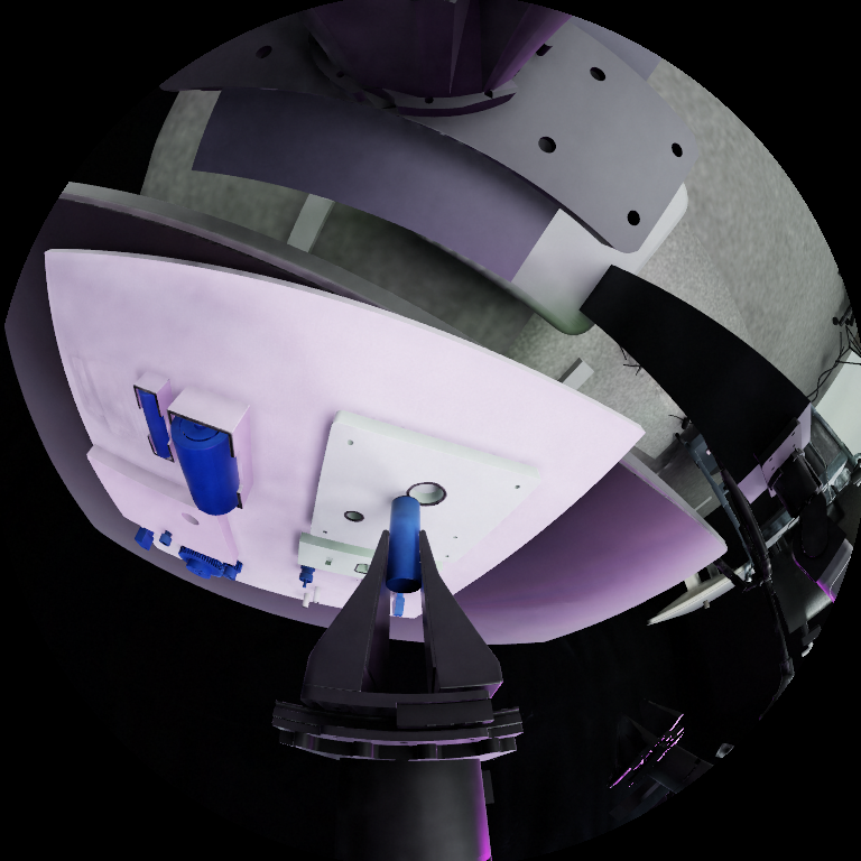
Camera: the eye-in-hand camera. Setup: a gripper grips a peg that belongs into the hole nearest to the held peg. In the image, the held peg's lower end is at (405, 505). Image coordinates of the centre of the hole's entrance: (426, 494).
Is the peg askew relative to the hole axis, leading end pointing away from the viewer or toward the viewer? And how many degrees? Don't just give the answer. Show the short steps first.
If it were straight, the peg would be seen about 55° from end-on
It's seen about 47° from end-on
Its back end leans 55 - 47 = 8° toward the viewer, so its leading end points away from the viewer
Final answer: 8 degrees away

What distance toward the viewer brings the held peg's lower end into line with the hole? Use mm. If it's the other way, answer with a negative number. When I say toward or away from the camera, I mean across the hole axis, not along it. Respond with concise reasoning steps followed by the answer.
Leading end at (405, 505), hole at (426, 494)
Gap along the axis ≈ 2.4 mm
Pushed straight in, it lands at (405, 501)
Its miss has a component of 7.3 px away from the viewer
Scale that way ≈ 1.07 px/mm
Offset = 7.3 / 1.07 = 6.8 mm
Final answer: 6.8

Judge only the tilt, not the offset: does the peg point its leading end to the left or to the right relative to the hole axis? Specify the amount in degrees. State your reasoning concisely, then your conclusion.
Leading end at (405, 505)
30 mm back along its center line: (404, 550)
If it were straight, that would be at (403, 554)
The difference has a component of 1.0 px to the right
At about 2.07 px/mm, that's 1.0 / 2.07 = 0.5 mm
Its back end leans asin(0.5 / 30) = 1° that way, so its leading end points to the left
Final answer: 1 degree left

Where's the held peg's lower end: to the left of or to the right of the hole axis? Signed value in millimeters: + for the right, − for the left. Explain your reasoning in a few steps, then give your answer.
Leading end at (405, 505), hole at (426, 494)
Gap along the axis ≈ 2.4 mm
Pushed straight in, it lands at (405, 501)
Its miss has a component of 20.7 px to the left
Scale that way ≈ 1.84 px/mm
Offset = 20.7 / 1.84 = 11.2 mm
Final answer: -11.2

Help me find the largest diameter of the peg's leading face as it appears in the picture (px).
29

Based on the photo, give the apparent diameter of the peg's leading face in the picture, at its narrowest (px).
20

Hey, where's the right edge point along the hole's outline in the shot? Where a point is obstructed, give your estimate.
(443, 494)

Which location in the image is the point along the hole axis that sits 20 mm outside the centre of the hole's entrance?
(426, 526)

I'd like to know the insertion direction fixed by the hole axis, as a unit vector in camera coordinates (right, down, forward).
[-0.02, -0.66, 0.75]

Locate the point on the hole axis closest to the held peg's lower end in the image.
(426, 498)
